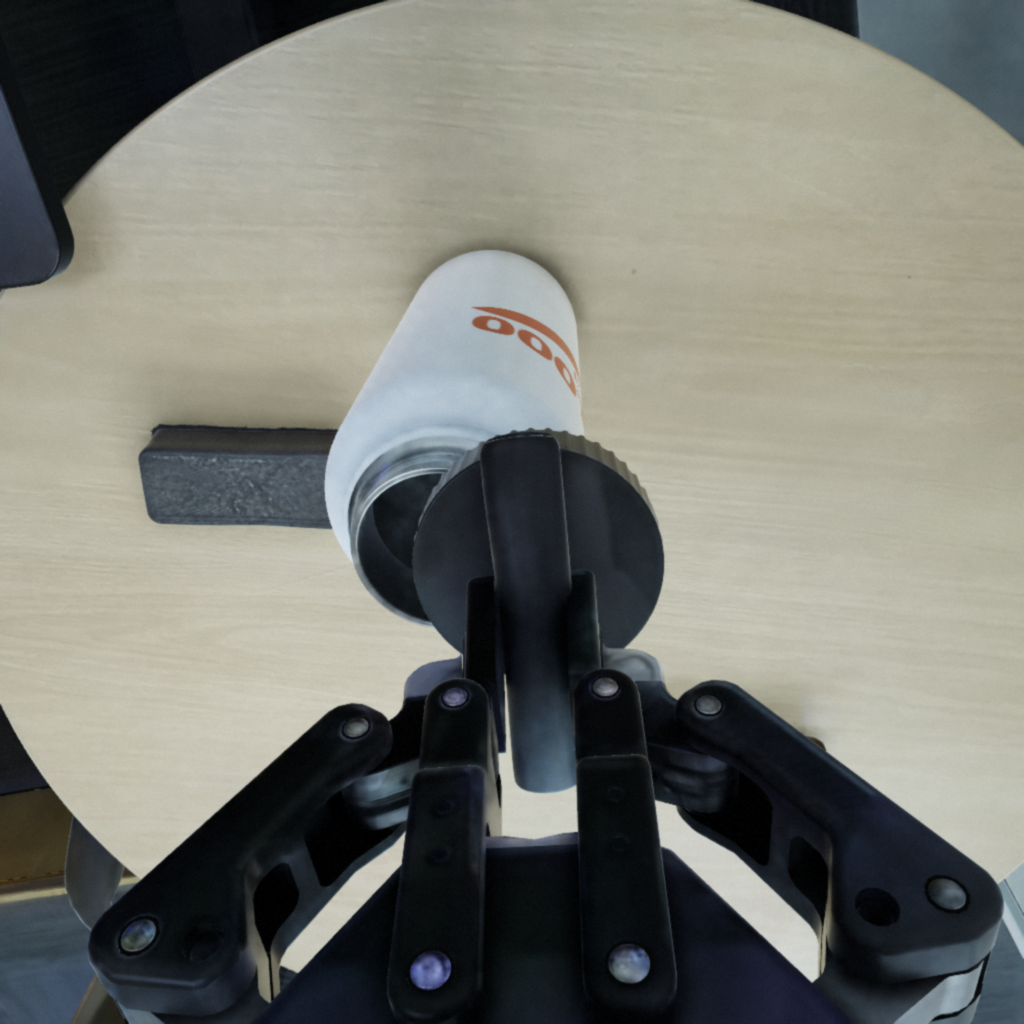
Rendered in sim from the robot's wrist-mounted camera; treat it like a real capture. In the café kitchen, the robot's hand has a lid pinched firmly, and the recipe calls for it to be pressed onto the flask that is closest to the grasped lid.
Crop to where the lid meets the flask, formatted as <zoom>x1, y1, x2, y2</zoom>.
<zoom>210, 240, 840, 870</zoom>
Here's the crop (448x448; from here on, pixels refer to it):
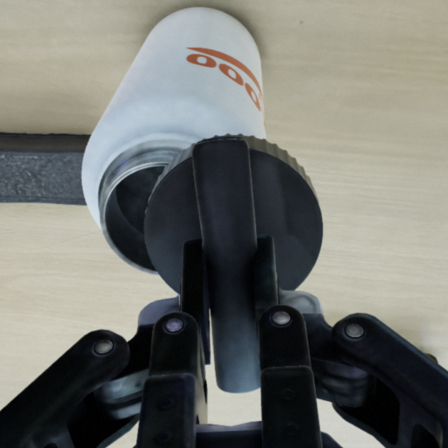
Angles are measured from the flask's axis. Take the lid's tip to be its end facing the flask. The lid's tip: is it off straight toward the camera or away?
Away, by 7.7°.
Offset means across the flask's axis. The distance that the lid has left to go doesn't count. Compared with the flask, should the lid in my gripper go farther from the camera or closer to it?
It should go farther from the camera.
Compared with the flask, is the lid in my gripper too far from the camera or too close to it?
It's too close to the camera.
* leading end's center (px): (233, 214)
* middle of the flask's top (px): (166, 222)
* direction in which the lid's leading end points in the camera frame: [0.04, -0.34, 0.94]
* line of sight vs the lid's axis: 22.0°
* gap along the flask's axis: 9.0 mm
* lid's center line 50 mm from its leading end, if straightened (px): (231, 287)
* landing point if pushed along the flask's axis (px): (234, 203)
